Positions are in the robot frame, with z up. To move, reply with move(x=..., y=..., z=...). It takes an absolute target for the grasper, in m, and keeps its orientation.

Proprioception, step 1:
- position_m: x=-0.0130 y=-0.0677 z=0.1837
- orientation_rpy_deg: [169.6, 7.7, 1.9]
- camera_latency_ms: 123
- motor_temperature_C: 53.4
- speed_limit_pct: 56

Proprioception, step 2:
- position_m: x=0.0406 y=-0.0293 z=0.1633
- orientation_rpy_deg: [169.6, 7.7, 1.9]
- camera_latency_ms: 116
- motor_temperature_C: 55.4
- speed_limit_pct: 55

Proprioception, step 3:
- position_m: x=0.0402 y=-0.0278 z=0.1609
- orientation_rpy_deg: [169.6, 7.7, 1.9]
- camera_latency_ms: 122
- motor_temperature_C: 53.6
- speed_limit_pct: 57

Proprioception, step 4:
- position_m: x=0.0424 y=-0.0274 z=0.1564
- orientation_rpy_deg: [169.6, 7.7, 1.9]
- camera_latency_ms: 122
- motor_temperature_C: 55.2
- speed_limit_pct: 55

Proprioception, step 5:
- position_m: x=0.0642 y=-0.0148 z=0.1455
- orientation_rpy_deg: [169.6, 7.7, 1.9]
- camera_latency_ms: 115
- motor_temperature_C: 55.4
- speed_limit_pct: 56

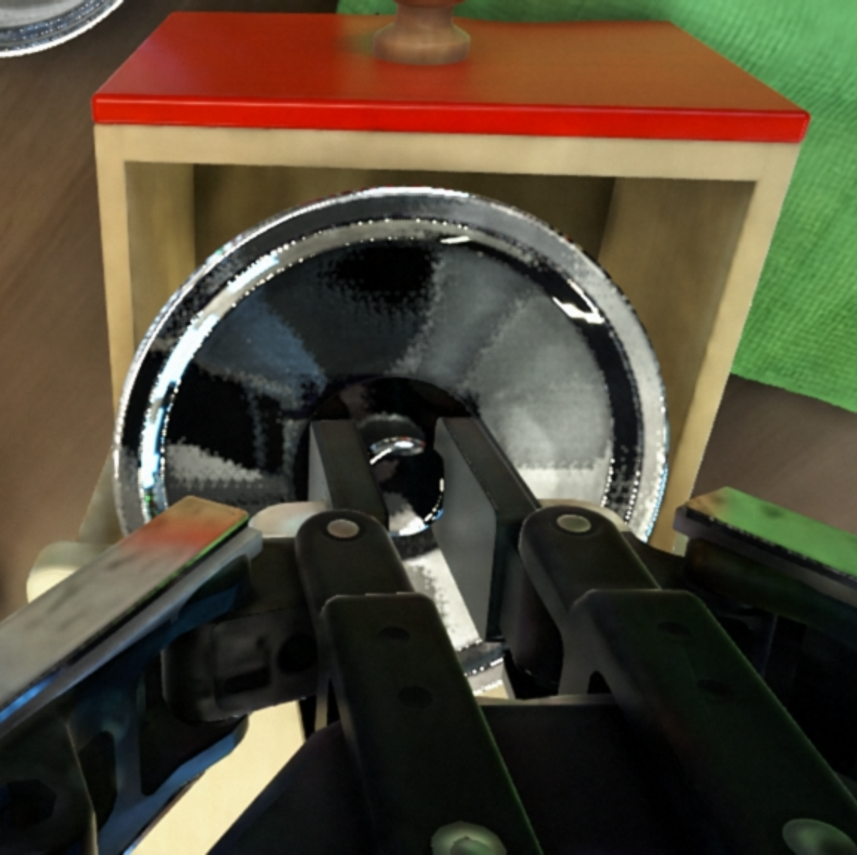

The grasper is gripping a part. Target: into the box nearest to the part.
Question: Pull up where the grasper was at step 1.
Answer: x=-0.0130 y=-0.0677 z=0.1837
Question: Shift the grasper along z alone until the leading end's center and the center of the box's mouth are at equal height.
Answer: move(x=0.0642, y=-0.0148, z=0.1311)
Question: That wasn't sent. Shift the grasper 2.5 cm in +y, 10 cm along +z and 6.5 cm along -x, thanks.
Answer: move(x=-0.0008, y=0.0102, z=0.2455)
